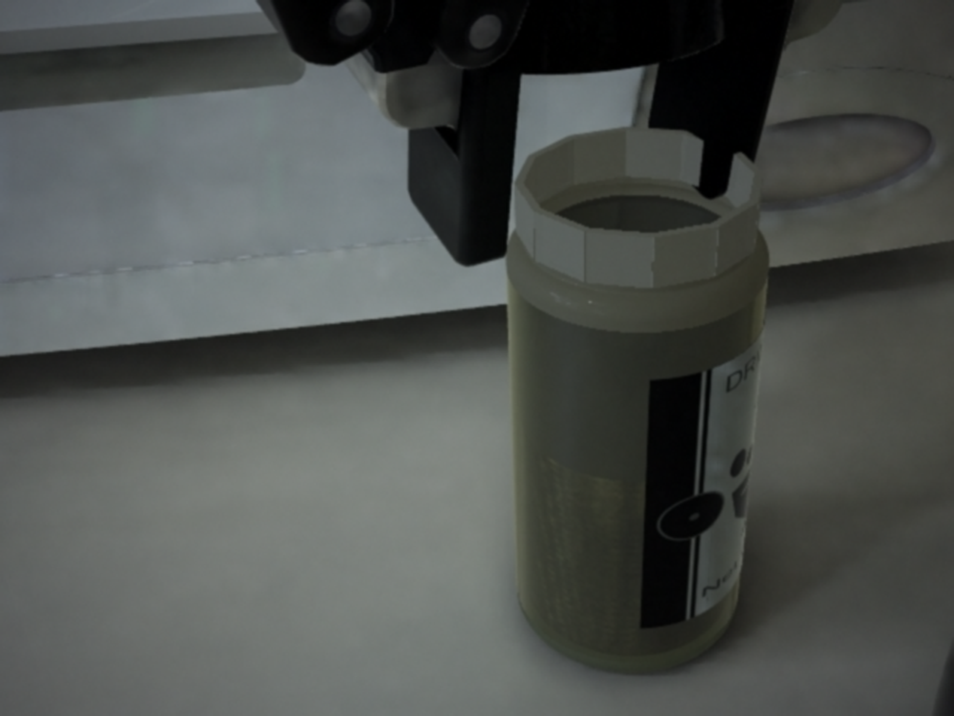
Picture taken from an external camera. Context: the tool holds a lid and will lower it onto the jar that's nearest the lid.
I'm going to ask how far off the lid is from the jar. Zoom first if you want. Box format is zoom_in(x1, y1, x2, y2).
zoom_in(370, 0, 920, 550)
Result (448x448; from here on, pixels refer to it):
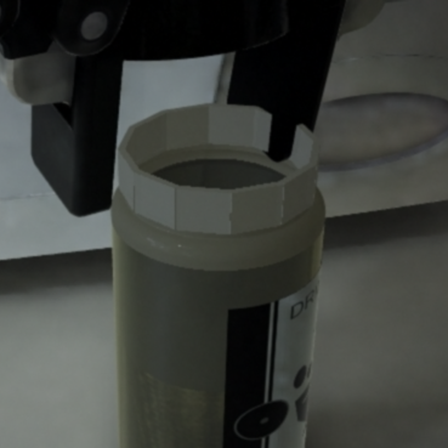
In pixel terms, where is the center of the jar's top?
[218, 144]
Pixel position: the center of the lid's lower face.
[174, 27]
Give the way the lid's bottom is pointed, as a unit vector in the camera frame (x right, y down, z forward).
[0.09, 0.88, 0.46]
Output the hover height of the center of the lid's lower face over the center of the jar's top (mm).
21 mm
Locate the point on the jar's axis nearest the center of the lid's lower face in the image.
[222, 41]
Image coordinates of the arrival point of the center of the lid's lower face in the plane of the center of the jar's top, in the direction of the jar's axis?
[174, 128]
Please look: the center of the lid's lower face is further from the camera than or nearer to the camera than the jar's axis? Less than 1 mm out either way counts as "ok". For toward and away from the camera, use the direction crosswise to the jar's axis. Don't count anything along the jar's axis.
further
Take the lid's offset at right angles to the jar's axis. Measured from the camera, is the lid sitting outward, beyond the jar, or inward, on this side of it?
Outward
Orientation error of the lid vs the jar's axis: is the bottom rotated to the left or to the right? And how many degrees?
right, 3°
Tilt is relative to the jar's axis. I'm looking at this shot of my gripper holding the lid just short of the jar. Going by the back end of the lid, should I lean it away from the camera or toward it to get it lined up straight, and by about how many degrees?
Toward the camera, 6°
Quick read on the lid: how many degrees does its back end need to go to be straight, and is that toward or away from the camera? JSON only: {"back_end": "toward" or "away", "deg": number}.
{"back_end": "toward", "deg": 6}
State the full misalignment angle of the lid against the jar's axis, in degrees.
7°
